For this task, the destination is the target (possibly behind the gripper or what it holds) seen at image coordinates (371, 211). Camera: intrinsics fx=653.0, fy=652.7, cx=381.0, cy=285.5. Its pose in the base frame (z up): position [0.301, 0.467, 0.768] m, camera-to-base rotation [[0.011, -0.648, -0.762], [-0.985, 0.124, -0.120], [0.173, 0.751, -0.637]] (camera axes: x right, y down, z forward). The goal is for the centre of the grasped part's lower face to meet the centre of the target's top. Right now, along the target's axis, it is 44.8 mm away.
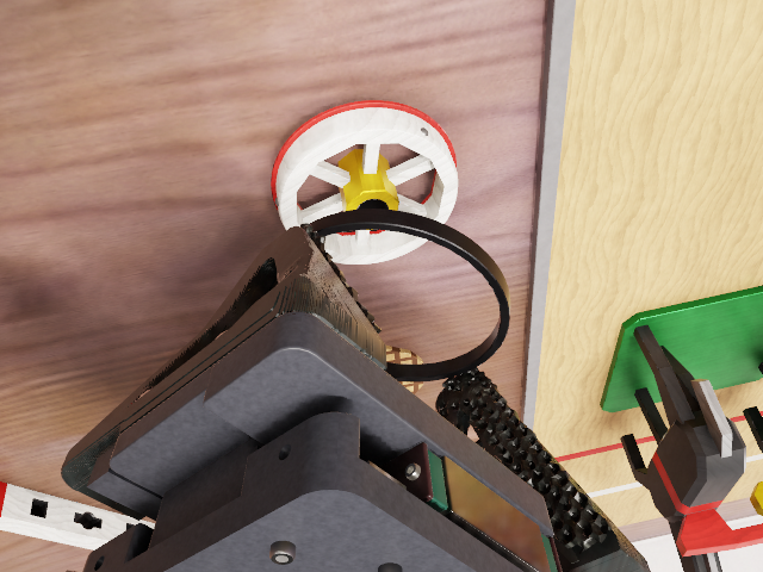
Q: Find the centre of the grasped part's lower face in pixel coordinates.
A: (391, 298)
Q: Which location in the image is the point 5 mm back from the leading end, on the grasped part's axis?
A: (388, 310)
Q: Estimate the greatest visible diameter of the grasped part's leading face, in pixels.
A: 237
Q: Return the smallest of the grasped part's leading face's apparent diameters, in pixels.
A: 154
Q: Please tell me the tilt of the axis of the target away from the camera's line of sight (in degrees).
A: 44
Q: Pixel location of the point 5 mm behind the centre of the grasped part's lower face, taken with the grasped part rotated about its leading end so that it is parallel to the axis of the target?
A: (394, 310)
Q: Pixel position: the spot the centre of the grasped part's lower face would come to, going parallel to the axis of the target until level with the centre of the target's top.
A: (367, 200)
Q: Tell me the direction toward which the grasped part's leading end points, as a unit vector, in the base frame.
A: [-0.03, -0.34, -0.94]
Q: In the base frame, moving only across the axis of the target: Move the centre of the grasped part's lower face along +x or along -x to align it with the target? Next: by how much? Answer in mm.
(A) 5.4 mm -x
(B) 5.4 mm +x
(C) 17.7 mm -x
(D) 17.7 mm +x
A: A
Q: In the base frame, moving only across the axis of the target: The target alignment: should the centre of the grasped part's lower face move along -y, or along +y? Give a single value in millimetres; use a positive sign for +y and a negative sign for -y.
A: -1.5
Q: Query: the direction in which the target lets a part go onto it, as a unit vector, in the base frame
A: [0.00, 0.00, -1.00]
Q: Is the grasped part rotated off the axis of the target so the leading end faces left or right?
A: Right
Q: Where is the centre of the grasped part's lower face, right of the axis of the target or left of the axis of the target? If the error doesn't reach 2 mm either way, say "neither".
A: neither
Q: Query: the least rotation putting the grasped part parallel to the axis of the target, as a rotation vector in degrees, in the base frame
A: [20, -2, 0]
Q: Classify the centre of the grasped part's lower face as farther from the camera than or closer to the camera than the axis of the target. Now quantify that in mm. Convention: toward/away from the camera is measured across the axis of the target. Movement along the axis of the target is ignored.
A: 5.5 mm closer
